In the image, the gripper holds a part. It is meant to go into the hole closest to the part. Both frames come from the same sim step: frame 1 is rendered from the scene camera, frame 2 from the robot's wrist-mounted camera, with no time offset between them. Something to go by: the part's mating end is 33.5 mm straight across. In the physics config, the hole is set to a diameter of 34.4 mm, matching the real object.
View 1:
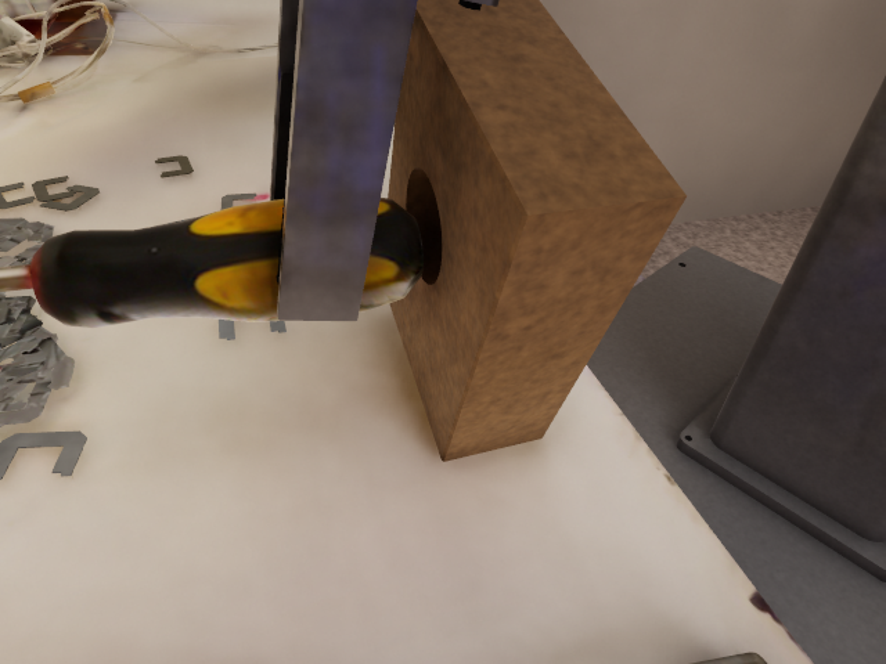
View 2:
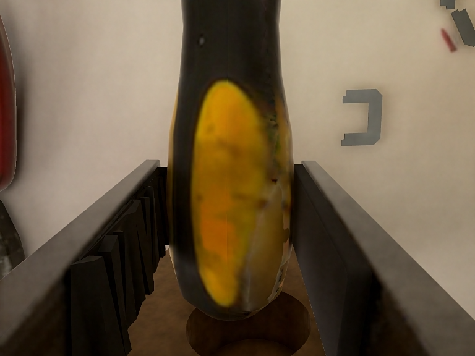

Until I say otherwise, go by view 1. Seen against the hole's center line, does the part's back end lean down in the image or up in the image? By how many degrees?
2 deg up
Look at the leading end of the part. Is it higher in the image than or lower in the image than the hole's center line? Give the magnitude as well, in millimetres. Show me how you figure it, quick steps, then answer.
Leading end at [419, 247], hole at [422, 227]
Gap along the axis ≈ 2.4 mm
Pushed straight in, it lands at [427, 246]
Its miss has a component of 19.6 px down in the image
Scale that way ≈ 3.45 px/mm
Offset = 19.6 / 3.45 = 5.7 mm
Answer: 5.7 mm lower
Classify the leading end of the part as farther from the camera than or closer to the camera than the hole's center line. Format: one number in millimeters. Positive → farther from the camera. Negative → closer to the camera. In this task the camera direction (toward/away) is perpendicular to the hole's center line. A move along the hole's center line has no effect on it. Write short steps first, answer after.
View 1: leading end at [419, 247], hole at [422, 227]
View 2: leading end at [230, 304], hole at [248, 319]
Let g be the gap along the axis, d the offset away from view 1's camera, and s the offset downward in view 1
s ≈ 5.7 mm
In view 1 it looks 1.7 mm out along the axis: 0.96 g + 0.28 d = 1.7
In view 2 it looks -4.8 mm across the axis (right is positive): 0.85 d - 0.52 s = -4.8
Solving: g = 2.4 mm, d = -2.2 mm
Answer: -2.2
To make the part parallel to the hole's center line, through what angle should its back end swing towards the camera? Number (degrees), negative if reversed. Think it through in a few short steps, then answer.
If it were straight, the part would be seen about 74° from end-on
It's seen about 79° from end-on
Its back end leans 79 - 74 = 5° farther from the camera, so its leading end points closer to the camera
Answer: +5
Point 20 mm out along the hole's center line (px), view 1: [355, 235]
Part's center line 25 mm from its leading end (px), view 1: [332, 256]
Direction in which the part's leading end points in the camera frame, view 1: [0.97, -0.13, 0.22]
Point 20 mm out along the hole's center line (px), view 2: [243, 251]
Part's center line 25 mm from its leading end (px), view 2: [231, 221]
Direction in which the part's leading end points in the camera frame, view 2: [-0.02, 0.99, 0.16]
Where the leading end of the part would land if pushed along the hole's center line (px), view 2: [231, 312]
